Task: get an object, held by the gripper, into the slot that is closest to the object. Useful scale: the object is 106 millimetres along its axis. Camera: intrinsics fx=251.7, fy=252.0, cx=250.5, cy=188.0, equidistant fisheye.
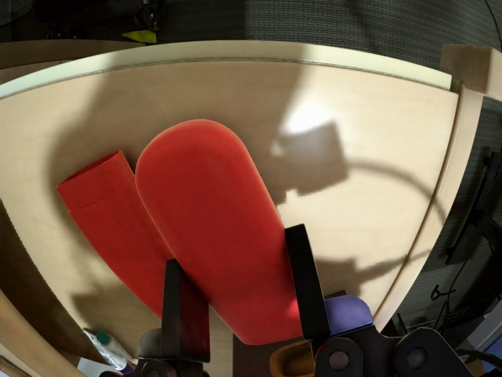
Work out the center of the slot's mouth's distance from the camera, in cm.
15.6 cm
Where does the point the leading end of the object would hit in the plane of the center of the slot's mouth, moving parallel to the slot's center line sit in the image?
(291, 346)
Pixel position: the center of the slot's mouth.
(312, 356)
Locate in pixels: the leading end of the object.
(278, 325)
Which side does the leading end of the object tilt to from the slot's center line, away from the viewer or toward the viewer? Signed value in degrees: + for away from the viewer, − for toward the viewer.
2
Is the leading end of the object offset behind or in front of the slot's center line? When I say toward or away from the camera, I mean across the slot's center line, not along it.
behind
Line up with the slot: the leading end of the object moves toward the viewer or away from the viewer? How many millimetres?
toward, 13 mm
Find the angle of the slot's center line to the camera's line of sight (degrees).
22°
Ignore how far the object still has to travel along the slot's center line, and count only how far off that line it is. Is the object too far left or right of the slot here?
left
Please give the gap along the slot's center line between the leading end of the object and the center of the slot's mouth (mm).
30 mm
